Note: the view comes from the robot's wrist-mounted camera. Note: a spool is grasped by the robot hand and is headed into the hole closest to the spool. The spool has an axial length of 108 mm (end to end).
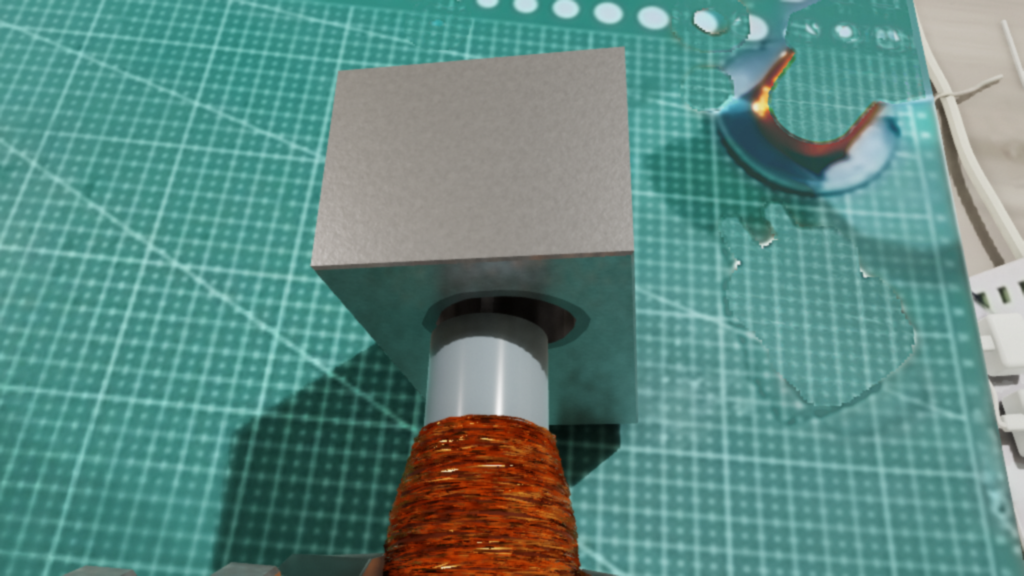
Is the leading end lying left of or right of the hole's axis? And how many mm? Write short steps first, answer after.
Leading end at (489, 340), hole at (505, 323)
Gap along the axis ≈ 4.1 mm
Pushed straight in, it lands at (490, 322)
Its miss has a component of 15.9 px left
Scale that way ≈ 4.67 px/mm
Offset = 15.9 / 4.67 = 3.4 mm
So: left, 3.4 mm
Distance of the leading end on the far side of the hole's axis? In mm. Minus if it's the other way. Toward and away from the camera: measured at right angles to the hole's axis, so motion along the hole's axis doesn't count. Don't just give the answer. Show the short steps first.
Leading end at (489, 340), hole at (505, 323)
Gap along the axis ≈ 4.1 mm
Pushed straight in, it lands at (490, 322)
Its miss has a component of 0.6 px closer to the camera
Scale that way ≈ 1.75 px/mm
Offset = 0.6 / 1.75 = 0.3 mm
So: -0.3
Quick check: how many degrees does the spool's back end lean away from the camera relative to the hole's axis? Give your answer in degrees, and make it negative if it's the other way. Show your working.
Leading end at (489, 340)
30 mm back along its center line: (484, 480)
If it were straight, that would be at (484, 484)
The difference has a component of 3.2 px closer to the camera
At about 0.99 px/mm, that's 3.2 / 0.99 = 3.2 mm
Its back end leans asin(3.2 / 30) = 6° that way, so its leading end points farther from the camera
So: -6
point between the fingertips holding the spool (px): (481, 575)
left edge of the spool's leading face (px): (430, 339)
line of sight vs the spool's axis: 63 degrees
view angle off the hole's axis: 68 degrees
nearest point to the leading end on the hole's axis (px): (505, 342)
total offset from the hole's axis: 3.4 mm
